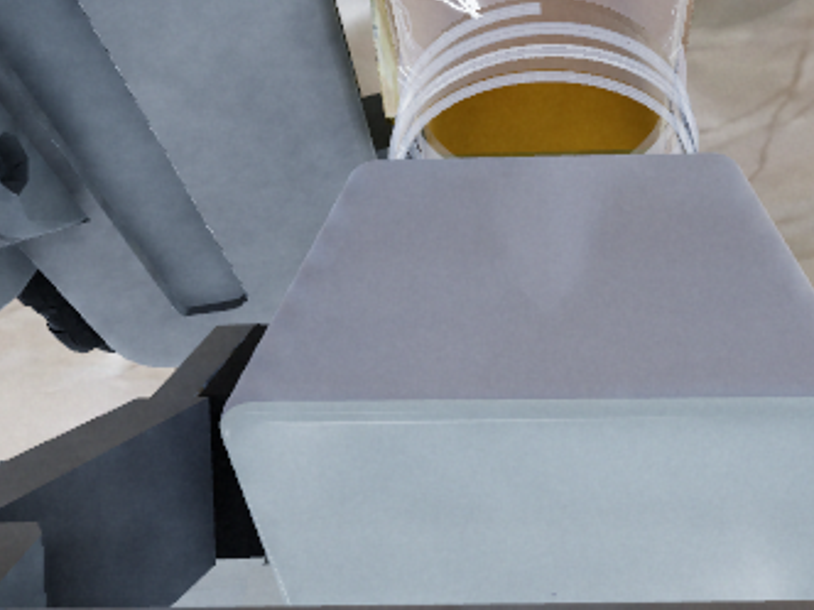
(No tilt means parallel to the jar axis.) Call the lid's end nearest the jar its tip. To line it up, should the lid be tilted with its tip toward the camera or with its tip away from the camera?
Tilt it 13° with its tip toward the camera.

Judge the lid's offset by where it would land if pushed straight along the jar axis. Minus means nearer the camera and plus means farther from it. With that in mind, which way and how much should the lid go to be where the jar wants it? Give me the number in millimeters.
-6 mm

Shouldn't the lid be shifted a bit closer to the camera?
Yes
